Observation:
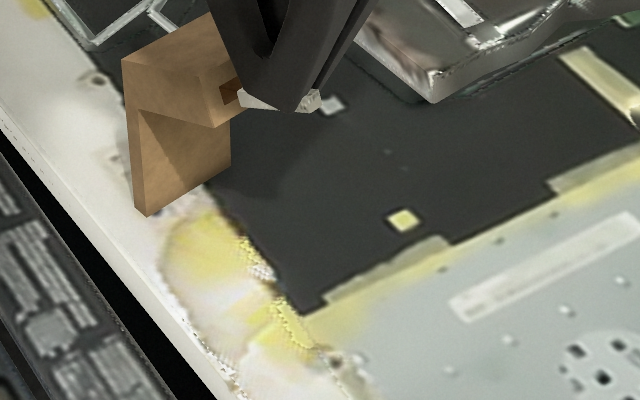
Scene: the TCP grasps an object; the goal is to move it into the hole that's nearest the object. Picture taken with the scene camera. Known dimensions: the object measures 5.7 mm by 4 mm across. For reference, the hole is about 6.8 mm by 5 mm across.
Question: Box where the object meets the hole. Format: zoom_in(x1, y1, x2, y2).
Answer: zoom_in(170, 20, 320, 170)
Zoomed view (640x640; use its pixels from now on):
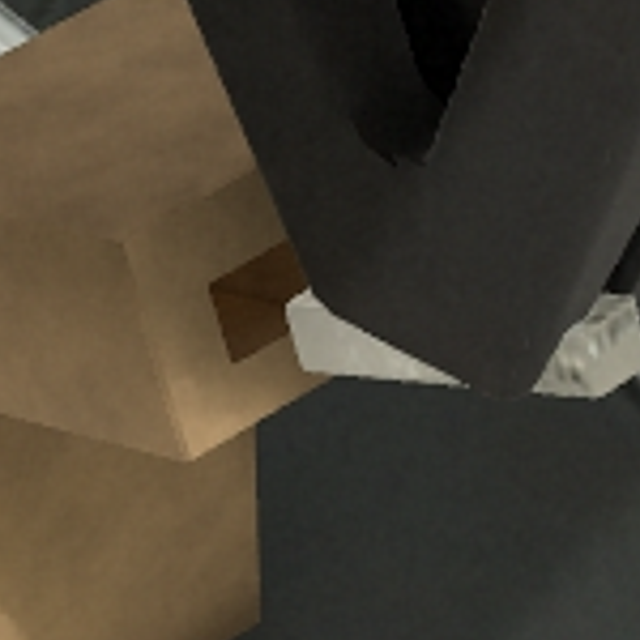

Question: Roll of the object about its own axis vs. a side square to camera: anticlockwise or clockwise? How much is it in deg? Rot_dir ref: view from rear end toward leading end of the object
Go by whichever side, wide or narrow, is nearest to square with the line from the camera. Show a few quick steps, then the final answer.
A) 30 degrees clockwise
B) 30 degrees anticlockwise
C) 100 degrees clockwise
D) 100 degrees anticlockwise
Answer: Across its leading end, its midline runs from (313, 283) to (331, 349)
Square to the camera, that would run from (326, 280) to (318, 352)
So it's rolled about 30° anticlockwise
Answer: B

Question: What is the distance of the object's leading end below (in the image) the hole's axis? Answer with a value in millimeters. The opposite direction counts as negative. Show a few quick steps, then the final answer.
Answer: Leading end at (322, 316), hole at (265, 299)
Gap along the axis ≈ 4.9 mm
Pushed straight in, it lands at (268, 304)
Its miss has a component of 4.2 px toward the bottom of the picture
Scale that way ≈ 18.11 px/mm
Offset = 4.2 / 18.11 = 0.2 mm
Answer: 0.2

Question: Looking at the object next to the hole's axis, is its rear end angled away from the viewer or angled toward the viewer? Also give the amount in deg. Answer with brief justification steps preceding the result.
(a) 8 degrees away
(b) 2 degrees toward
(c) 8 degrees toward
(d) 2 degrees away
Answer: If it were straight, the object would be seen about 39° from end-on
It's seen about 47° from end-on
Its rear end leans 47 - 39 = 8° away from the viewer, so its leading end points toward the viewer
Answer: a

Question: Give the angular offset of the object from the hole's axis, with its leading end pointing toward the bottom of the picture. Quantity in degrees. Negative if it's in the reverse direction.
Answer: 5

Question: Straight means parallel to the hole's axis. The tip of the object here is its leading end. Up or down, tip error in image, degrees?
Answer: Down 5°
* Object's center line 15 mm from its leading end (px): (526, 339)
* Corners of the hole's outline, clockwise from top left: (206, 284), (298, 232), (323, 313), (232, 366)
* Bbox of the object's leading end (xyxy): [279, 261, 364, 372]
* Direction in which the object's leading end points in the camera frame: [-0.76, -0.12, 0.64]
